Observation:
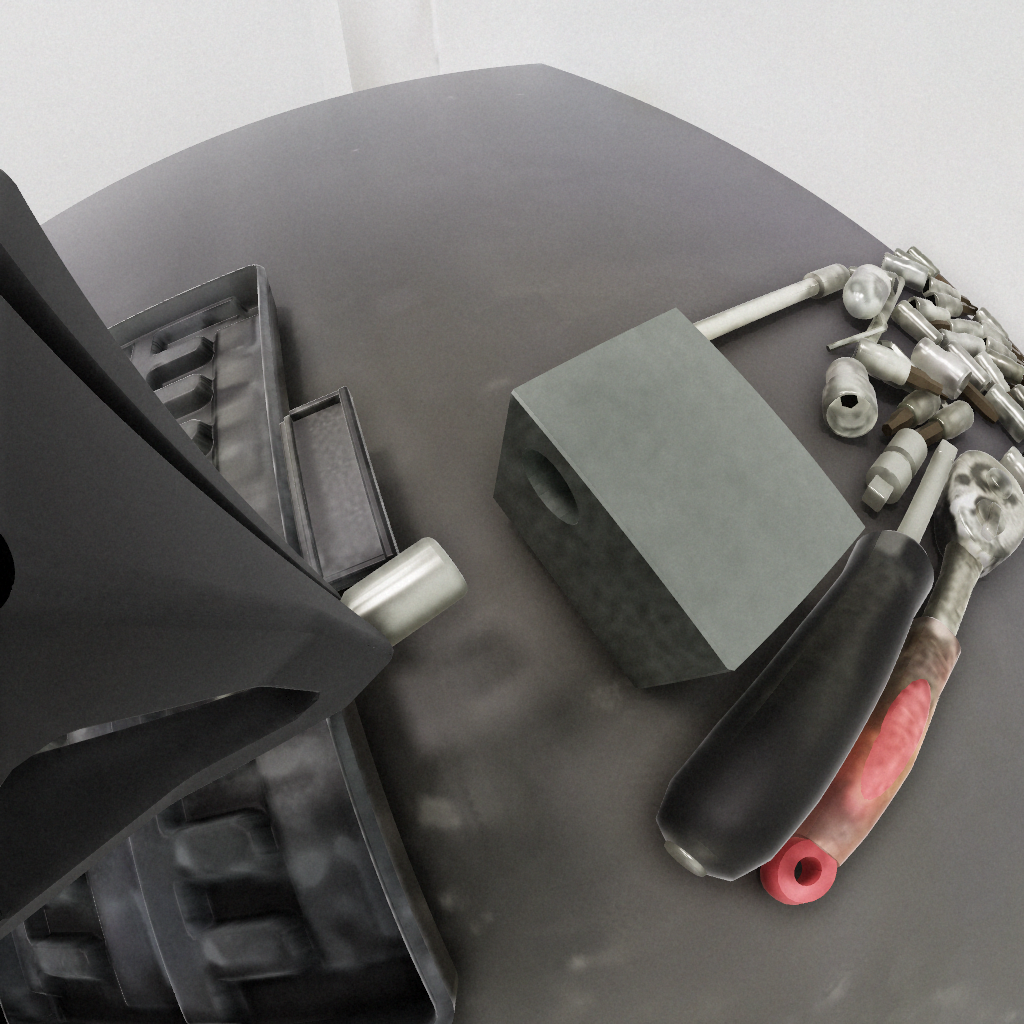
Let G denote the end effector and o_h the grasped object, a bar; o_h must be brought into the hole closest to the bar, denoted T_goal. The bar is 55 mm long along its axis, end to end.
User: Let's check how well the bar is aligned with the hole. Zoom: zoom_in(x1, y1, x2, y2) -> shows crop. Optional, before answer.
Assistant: zoom_in(290, 350, 640, 700)
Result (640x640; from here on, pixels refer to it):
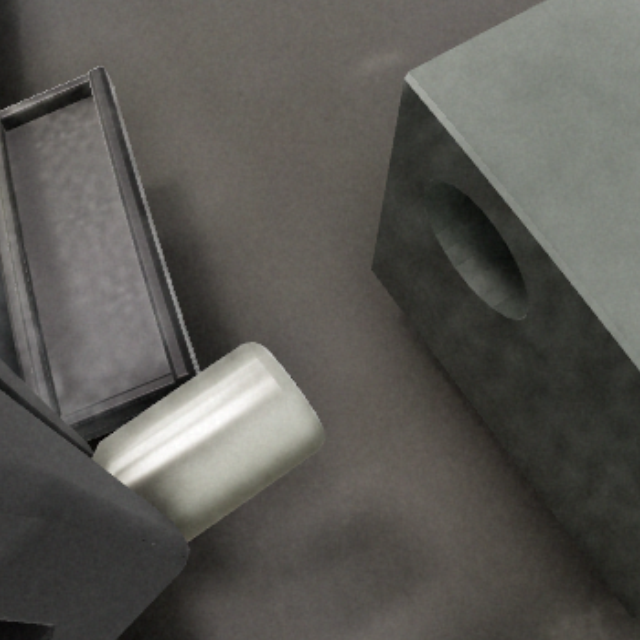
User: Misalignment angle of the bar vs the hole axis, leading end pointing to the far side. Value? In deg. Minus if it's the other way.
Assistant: -1
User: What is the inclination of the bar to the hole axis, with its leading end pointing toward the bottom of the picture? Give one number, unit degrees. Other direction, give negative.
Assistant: -3
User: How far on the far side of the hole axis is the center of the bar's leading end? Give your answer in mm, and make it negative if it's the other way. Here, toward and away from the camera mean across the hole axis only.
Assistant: -0.1
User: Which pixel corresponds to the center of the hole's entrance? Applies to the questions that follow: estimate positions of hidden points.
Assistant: [474, 250]
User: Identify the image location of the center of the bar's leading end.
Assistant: [292, 387]
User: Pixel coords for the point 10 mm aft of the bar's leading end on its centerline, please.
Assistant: [198, 455]
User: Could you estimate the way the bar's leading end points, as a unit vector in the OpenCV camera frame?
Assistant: [0.78, -0.56, 0.27]
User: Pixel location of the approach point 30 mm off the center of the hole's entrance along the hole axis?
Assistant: [195, 427]
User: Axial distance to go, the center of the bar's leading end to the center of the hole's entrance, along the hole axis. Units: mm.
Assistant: 21.1 mm
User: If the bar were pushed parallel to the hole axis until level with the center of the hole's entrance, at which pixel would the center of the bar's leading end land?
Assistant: [484, 264]
